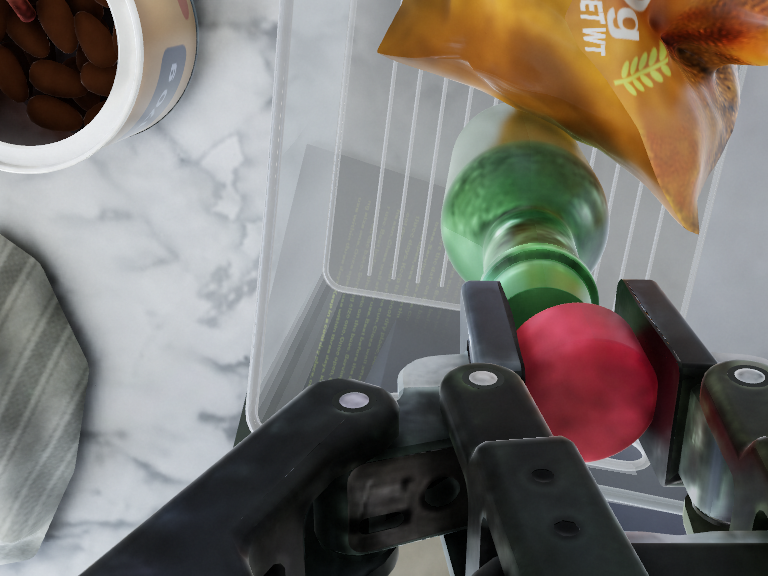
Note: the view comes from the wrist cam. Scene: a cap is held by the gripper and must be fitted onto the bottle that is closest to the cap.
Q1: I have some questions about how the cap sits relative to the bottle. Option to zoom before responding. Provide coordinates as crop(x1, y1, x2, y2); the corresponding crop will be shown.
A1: crop(460, 220, 760, 520)
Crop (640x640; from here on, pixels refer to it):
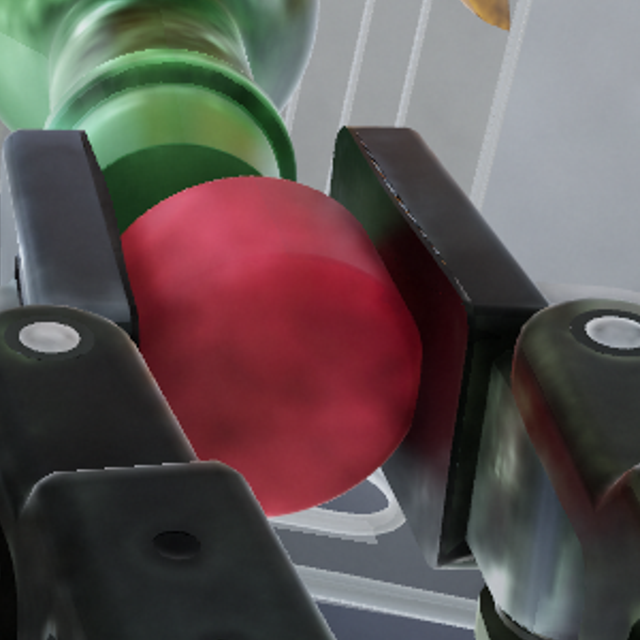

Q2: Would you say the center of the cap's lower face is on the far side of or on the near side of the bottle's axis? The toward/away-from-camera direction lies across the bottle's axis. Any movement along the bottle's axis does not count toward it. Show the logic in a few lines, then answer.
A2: Leading end at (234, 304), bottle at (176, 254)
Gap along the axis ≈ 15.9 mm
Pushed straight on, it lands at (218, 233)
Its miss has a component of 13.3 px to the near side
Scale that way ≈ 10.32 px/mm
Offset = 13.3 / 10.32 = 1.3 mm
So: near side

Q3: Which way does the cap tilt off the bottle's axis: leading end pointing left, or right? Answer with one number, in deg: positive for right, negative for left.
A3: -5

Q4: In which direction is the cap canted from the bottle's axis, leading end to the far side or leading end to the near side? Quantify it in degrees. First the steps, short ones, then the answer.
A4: Leading end at (234, 304)
10 mm back along its center line: (261, 371)
If it were straight, that would be at (246, 356)
The difference has a component of 18.3 px to the far side
At about 11.79 px/mm, that's 18.3 / 11.79 = 1.6 mm
Its rear end leans asin(1.6 / 10) = 9° that way, so its leading end points to the near side
So: 9° to the near side

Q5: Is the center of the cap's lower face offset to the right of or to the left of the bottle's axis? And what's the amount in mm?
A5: 4.0 mm right
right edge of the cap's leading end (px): (380, 271)
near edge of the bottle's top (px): (155, 145)
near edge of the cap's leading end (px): (212, 177)
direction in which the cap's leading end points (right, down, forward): [-0.02, -0.44, 0.90]
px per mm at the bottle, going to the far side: 10.3
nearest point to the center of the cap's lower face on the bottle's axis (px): (188, 326)
